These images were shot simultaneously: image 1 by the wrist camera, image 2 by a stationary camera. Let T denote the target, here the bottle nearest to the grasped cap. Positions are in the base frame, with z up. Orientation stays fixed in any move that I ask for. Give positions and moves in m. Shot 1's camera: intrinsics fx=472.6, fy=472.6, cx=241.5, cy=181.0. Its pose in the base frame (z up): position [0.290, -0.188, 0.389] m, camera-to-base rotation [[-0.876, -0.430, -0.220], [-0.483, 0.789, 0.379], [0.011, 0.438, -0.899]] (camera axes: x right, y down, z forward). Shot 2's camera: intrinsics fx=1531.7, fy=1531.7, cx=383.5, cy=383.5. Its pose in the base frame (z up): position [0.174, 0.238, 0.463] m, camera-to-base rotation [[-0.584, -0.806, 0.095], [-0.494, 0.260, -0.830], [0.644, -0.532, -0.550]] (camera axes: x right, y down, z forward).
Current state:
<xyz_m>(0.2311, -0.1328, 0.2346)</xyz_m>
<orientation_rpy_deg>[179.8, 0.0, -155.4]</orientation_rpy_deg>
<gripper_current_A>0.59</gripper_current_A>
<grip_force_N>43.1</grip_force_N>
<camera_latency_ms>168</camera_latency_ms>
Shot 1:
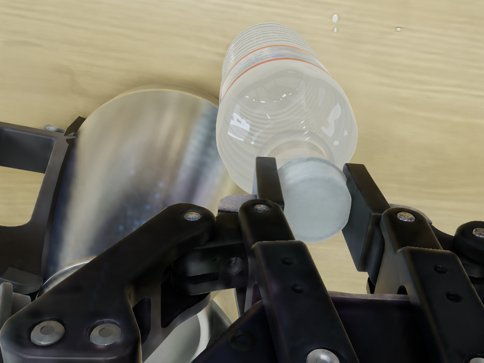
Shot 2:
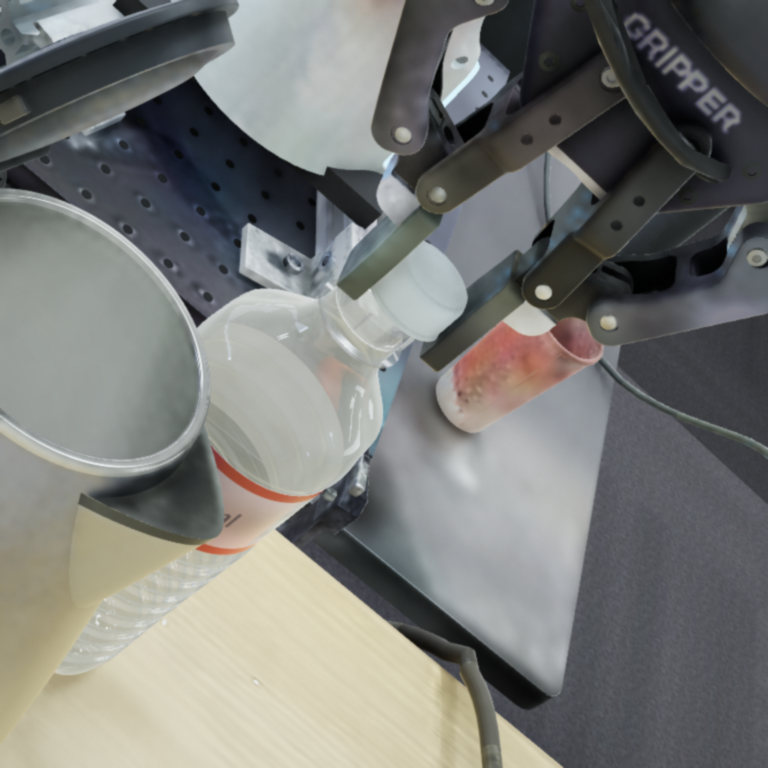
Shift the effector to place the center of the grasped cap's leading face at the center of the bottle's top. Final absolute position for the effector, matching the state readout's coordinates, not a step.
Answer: (0.2346, -0.1335, 0.2285)
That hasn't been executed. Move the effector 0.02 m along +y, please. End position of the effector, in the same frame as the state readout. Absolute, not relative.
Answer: (0.2311, -0.1128, 0.2346)
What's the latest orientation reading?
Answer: [179.8, 0.0, -155.4]
